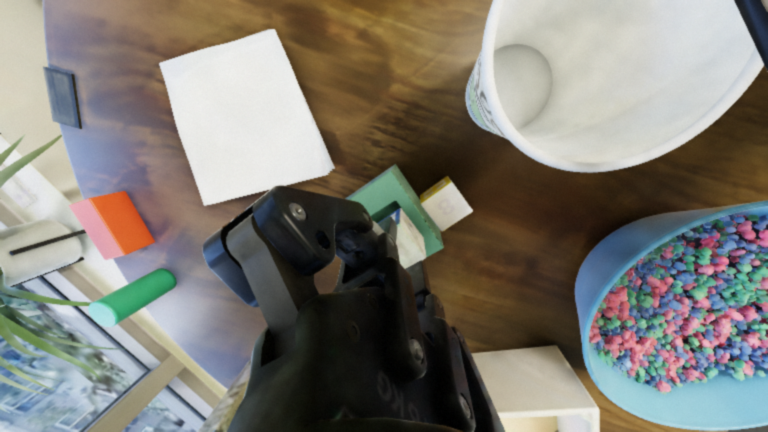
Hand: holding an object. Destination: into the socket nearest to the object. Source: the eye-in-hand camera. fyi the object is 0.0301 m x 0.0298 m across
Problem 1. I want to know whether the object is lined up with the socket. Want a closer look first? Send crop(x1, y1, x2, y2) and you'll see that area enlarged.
crop(330, 170, 450, 290)
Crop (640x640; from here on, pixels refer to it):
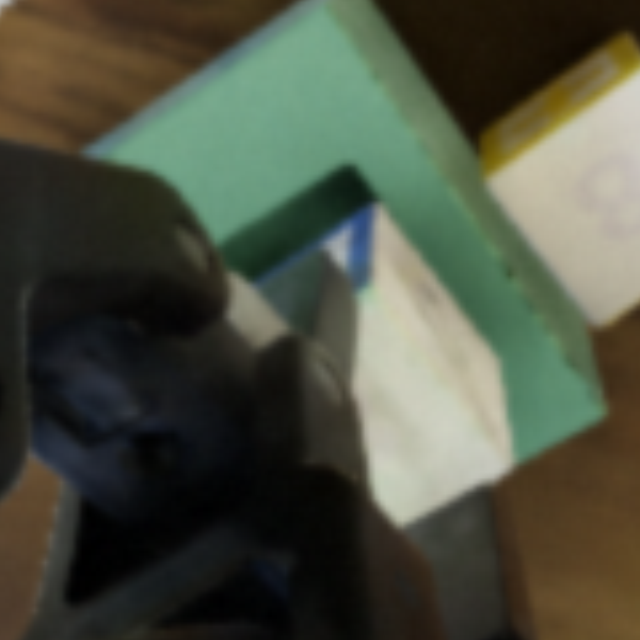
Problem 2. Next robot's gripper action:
Swing the object's back end 2.3° left, pivoting on its leading end. Move the object 5 mm left. Then slide it straight in.
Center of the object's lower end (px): [353, 335]
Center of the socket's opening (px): [319, 320]
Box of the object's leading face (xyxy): [208, 196, 500, 464]
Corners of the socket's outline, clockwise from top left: [153, 285], [350, 157], [488, 356], [290, 470]
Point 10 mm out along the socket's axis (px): [312, 347]
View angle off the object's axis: 24.0°
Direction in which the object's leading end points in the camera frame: [0.09, -0.34, 0.94]
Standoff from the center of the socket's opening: 3 mm
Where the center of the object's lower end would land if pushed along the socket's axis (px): [355, 327]
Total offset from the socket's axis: 5 mm
